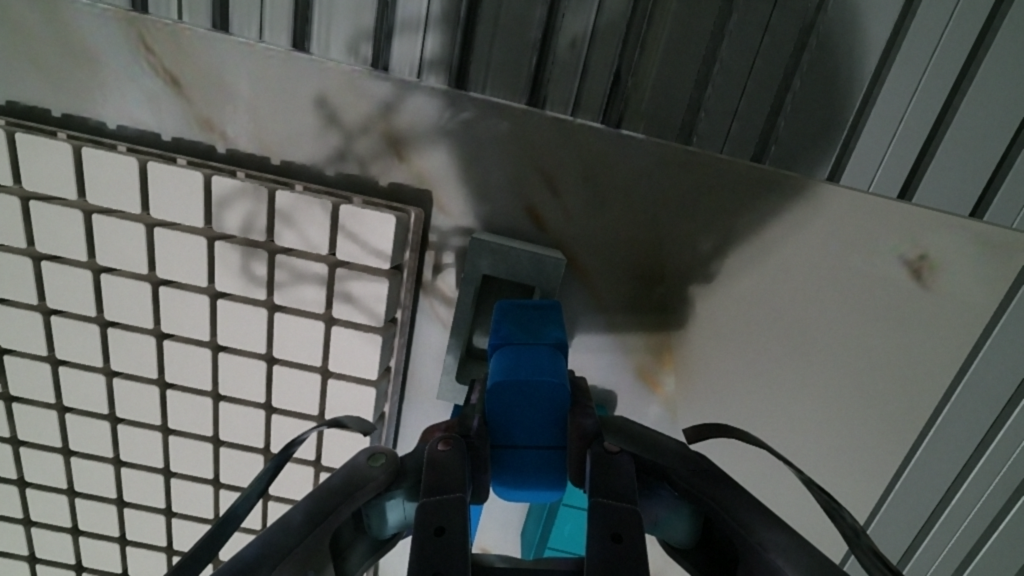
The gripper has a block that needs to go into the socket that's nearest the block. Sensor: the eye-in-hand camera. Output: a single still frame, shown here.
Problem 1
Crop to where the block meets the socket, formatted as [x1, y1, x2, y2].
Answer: [430, 190, 680, 440]
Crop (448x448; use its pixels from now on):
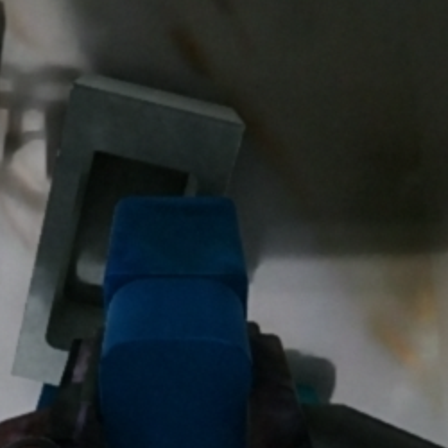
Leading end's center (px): (175, 297)
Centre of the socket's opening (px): (118, 264)
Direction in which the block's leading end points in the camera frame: [0.04, -0.39, 0.92]
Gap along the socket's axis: 10.9 mm
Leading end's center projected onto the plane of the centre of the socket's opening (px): (175, 281)
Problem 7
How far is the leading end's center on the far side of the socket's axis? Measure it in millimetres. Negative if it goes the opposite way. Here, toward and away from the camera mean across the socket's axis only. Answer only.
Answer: 4.2
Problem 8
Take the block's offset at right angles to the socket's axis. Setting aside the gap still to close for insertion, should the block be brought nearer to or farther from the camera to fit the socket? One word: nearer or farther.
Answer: nearer
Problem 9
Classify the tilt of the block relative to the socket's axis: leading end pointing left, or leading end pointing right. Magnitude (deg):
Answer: 0°
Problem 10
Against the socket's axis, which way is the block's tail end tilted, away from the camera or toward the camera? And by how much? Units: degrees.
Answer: 9° away
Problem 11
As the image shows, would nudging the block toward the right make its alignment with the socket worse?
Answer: Yes
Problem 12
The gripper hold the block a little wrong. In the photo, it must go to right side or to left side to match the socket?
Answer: Left side
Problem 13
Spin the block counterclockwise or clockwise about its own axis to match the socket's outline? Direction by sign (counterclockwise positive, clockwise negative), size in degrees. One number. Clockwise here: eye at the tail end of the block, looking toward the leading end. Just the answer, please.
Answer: -15
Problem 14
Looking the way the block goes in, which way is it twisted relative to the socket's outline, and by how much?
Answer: Counterclockwise, 15°
